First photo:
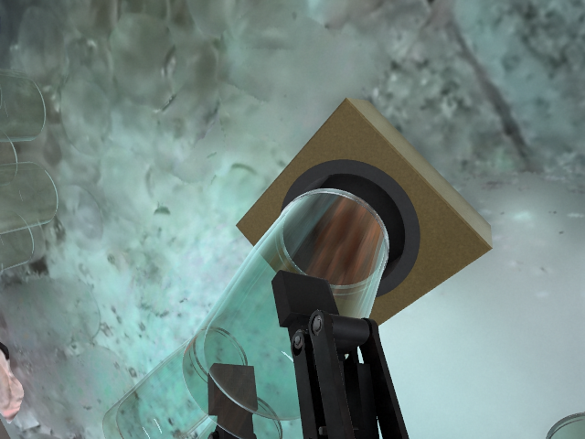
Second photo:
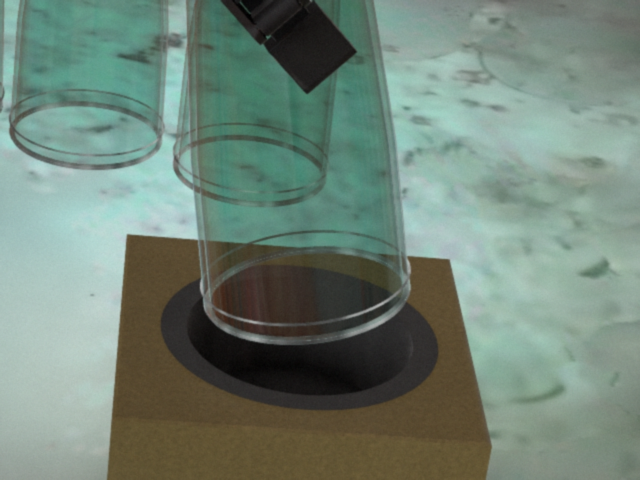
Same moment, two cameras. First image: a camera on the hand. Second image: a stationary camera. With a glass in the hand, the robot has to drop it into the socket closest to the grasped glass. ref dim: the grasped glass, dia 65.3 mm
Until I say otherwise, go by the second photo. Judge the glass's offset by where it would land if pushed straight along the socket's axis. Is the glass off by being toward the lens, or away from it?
Away from the lens, 4 mm.

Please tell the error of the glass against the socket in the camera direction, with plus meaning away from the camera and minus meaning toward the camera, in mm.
+4 mm

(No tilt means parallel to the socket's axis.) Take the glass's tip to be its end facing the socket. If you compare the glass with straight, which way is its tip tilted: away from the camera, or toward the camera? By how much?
Toward the camera, 2 degrees

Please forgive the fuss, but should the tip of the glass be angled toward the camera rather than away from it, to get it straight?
No

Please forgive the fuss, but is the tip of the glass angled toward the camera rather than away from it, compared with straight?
Yes

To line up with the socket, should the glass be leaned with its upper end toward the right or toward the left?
Its upper end should be leaned toward the right.

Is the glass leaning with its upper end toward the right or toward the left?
Its upper end is leaning toward the left.

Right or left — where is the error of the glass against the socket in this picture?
Right
